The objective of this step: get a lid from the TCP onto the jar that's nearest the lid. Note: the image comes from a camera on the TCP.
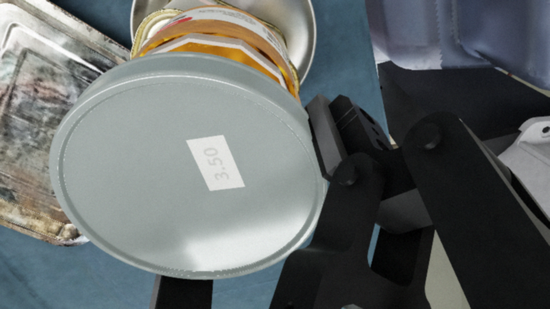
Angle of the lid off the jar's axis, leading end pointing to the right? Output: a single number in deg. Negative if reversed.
1

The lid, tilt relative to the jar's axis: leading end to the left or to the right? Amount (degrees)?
1 degree right

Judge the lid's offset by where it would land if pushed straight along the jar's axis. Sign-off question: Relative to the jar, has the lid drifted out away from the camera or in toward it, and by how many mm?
In toward the camera, 3.2 mm

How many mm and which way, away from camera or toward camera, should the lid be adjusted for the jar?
3.2 mm away from the camera.

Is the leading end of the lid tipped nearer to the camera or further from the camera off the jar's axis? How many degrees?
6 degrees nearer
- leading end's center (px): (198, 172)
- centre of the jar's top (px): (208, 129)
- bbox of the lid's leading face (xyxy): [65, 50, 323, 254]
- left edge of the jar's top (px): (116, 109)
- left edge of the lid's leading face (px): (65, 146)
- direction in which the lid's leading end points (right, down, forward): [-0.02, -0.59, 0.81]
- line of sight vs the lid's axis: 40 degrees
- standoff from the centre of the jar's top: 39.4 mm
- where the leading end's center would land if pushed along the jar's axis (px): (209, 122)
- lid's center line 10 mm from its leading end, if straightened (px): (194, 190)
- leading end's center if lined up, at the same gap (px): (198, 180)
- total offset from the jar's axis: 3.2 mm
